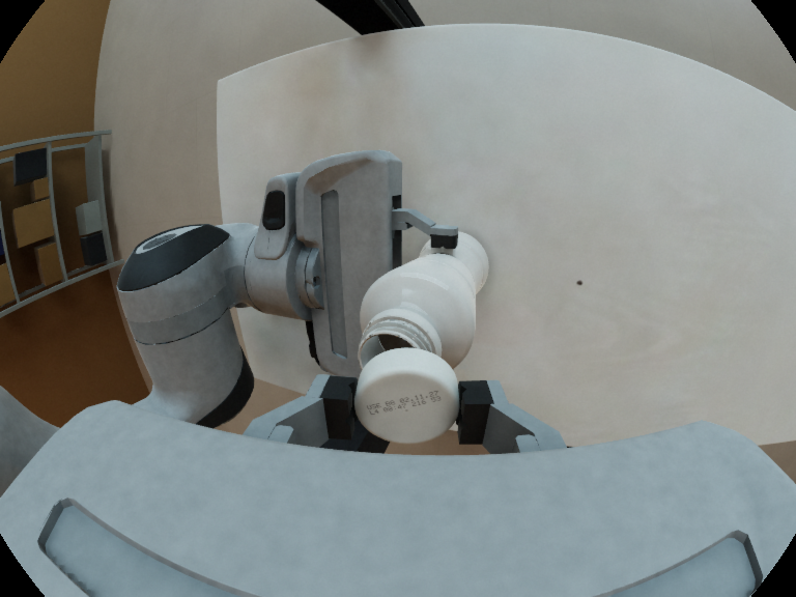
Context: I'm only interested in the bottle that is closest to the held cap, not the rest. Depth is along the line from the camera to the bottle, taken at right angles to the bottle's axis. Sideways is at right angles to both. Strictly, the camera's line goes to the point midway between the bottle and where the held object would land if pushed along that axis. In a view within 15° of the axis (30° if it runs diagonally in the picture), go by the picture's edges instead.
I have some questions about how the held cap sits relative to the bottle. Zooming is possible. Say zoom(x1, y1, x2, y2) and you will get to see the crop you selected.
zoom(280, 230, 550, 500)
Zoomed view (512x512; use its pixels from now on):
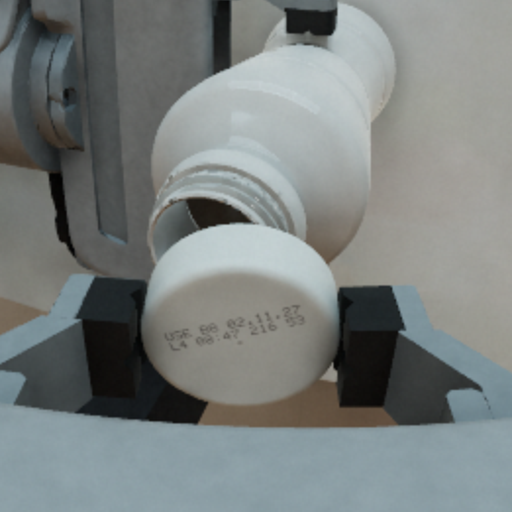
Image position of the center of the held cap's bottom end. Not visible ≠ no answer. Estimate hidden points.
x=242, y=302
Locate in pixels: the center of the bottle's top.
x=208, y=254
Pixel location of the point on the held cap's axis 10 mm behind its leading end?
x=240, y=334
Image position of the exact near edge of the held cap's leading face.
x=284, y=230
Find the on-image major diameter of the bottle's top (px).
138 px
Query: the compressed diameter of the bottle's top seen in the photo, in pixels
108 px
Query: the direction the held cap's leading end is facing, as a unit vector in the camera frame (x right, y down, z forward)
[0.06, -0.39, 0.92]
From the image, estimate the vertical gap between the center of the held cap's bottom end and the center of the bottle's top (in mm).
19 mm
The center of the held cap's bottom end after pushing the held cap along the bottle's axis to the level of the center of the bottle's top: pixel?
x=267, y=253
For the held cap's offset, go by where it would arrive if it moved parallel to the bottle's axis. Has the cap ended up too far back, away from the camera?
No
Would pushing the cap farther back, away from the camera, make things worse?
No
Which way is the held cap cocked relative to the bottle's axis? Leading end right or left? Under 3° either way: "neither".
left
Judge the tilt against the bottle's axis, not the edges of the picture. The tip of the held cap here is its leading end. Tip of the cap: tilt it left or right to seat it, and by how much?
Right by 14.3°
